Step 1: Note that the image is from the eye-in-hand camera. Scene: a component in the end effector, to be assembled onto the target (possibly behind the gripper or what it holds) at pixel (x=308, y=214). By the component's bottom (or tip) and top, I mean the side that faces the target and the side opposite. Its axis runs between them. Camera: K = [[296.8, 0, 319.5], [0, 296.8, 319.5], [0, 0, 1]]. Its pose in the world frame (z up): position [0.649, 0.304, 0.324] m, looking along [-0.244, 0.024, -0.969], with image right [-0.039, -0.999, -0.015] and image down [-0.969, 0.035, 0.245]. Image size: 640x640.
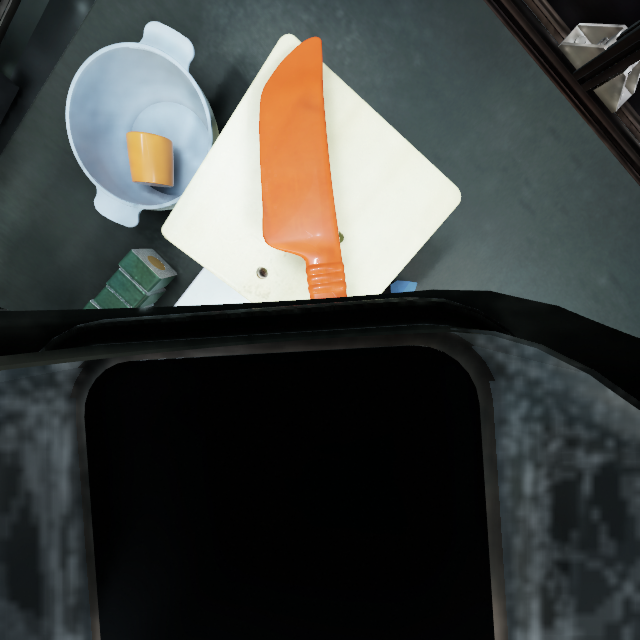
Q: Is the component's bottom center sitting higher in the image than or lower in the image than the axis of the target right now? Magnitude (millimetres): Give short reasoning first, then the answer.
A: Bottom at (321, 226), target at (308, 214)
Gap along the axis ≈ 36.2 mm
Pushed straight on, it lands at (322, 229)
Its miss has a component of 15.0 px toward the bottom of the picture
Scale that way ≈ 1.53 px/mm
Offset = 15.0 / 1.53 = 9.8 mm
Answer: 9.8 mm lower

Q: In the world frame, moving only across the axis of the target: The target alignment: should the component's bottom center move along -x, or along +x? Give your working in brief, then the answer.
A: Move right ≈ -9.3 mm, along [-0.04, -1.00, 0.00]
Move toward the bottom of the picture ≈ -9.8 mm, along [-1.00, 0.04, 0.00]
x: -9.3 × -0.04 + -9.8 × -1.0 = 10.2 mm
Answer: +x

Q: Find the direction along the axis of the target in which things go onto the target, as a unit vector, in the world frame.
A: [0.00, 0.00, -1.00]

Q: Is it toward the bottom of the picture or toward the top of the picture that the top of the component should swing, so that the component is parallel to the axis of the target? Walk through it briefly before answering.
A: Bottom at (321, 226)
10 mm back along its center line: (321, 220)
If it were straight, that would be at (321, 224)
The difference has a component of 4.0 px toward the top of the picture
At about 1.95 px/mm, that's 4.0 / 1.95 = 2.1 mm
Its top leans asin(2.1 / 10) = 12° that way, so its bottom points toward the bottom of the picture
Answer: Down

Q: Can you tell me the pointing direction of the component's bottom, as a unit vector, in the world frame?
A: [-0.21, -0.02, -0.98]

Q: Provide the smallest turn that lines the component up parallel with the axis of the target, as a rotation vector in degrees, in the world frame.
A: [1, -12, 0]
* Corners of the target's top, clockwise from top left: (285, 26), (467, 194), (326, 360), (156, 232)
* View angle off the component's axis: 15°
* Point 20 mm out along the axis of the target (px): (307, 211)
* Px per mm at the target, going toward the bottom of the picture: 1.6
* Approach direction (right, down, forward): [0.01, -0.24, 0.97]
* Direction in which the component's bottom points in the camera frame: [0.05, -0.04, 1.00]
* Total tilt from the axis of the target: 12°
